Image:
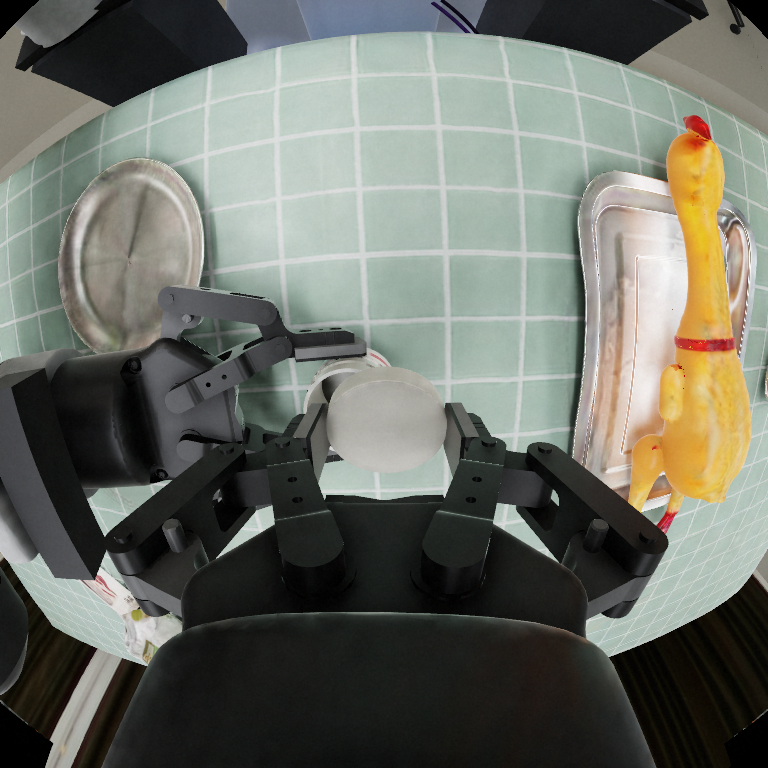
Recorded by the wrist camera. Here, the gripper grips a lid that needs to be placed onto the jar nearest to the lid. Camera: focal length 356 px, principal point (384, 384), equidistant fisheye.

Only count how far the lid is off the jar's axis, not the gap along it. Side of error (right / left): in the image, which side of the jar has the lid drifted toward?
Right

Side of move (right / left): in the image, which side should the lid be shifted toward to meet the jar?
Left

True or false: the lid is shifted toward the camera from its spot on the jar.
True

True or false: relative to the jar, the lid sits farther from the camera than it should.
False

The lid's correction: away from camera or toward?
Away from the camera.

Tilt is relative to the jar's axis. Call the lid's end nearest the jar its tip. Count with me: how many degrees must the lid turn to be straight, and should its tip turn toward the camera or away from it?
15 degrees, away from the camera.

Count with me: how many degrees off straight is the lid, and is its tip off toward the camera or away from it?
15 degrees, toward the camera.

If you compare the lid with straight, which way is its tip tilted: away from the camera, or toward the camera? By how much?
Toward the camera, 15 degrees
